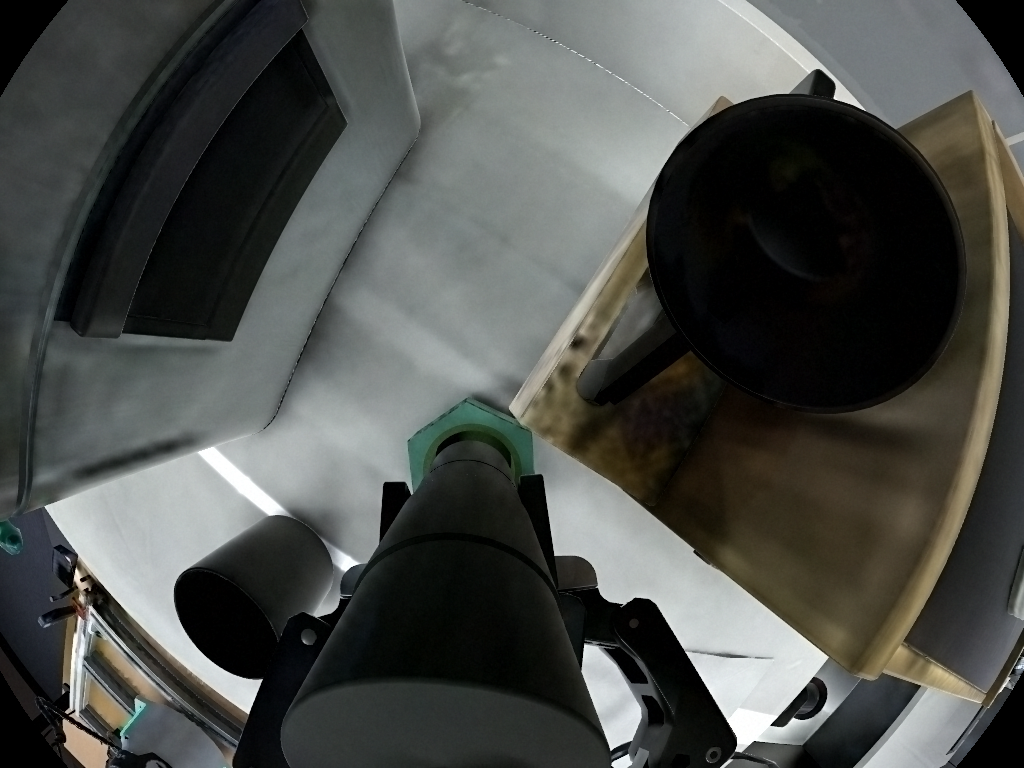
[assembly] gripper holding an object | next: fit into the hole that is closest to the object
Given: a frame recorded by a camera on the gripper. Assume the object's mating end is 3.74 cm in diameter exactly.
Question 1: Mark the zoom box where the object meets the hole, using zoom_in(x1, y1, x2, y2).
zoom_in(300, 370, 640, 710)
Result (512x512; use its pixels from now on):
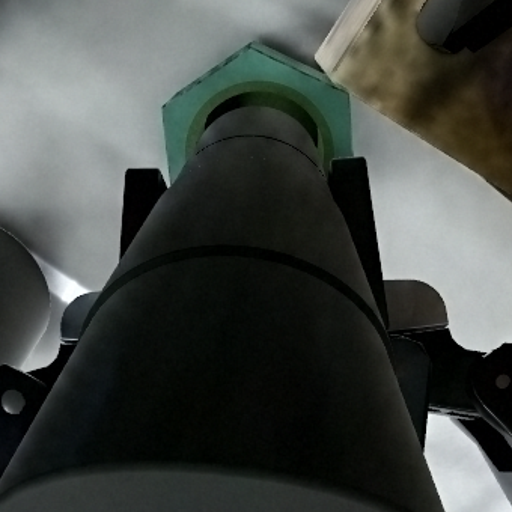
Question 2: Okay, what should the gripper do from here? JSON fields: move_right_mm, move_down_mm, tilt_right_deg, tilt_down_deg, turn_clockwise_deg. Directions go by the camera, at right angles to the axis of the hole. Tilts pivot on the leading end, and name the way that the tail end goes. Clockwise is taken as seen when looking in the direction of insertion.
{"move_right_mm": 0.7, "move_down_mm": -0.9, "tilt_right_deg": 0, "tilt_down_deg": 2, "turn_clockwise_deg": 0}
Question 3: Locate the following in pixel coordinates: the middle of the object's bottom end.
(256, 167)
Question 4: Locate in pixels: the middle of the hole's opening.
(259, 154)
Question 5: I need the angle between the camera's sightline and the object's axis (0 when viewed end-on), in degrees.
14°
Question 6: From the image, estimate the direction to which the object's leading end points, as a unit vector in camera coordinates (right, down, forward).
[-0.08, 0.00, 1.00]
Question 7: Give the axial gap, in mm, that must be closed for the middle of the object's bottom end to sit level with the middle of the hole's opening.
Can't tell exactly when looking along the axis: roughly 0 to 19 mm. A side view would help.
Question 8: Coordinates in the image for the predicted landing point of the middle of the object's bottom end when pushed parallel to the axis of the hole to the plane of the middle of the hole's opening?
(257, 157)
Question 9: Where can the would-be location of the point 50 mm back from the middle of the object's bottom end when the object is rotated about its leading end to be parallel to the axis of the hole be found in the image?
(250, 227)
